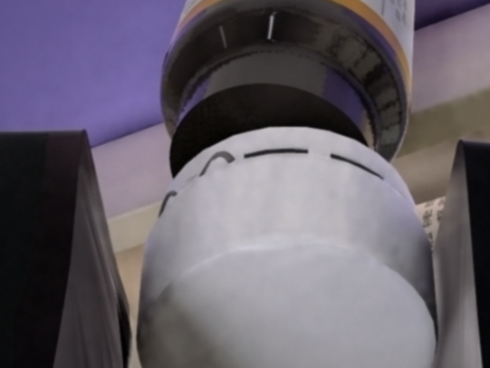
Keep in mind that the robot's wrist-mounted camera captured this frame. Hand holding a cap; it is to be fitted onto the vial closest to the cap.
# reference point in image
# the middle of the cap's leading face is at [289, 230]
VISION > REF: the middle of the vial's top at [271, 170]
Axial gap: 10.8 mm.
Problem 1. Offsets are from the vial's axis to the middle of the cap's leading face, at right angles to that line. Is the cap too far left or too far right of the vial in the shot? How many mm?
Right, 2 mm

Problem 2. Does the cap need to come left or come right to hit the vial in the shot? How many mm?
Left, 2 mm

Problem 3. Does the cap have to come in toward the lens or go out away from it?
out

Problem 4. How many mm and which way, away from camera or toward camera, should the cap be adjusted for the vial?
3 mm away from the camera.

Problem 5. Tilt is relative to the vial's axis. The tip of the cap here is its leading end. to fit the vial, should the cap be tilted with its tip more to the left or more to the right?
right

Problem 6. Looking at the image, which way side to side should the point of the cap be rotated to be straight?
Right
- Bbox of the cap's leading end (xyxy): [158, 124, 417, 322]
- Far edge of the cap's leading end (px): [271, 321]
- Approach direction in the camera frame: [0.02, -0.60, 0.80]
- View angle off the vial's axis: 38°
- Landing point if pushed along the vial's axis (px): [303, 151]
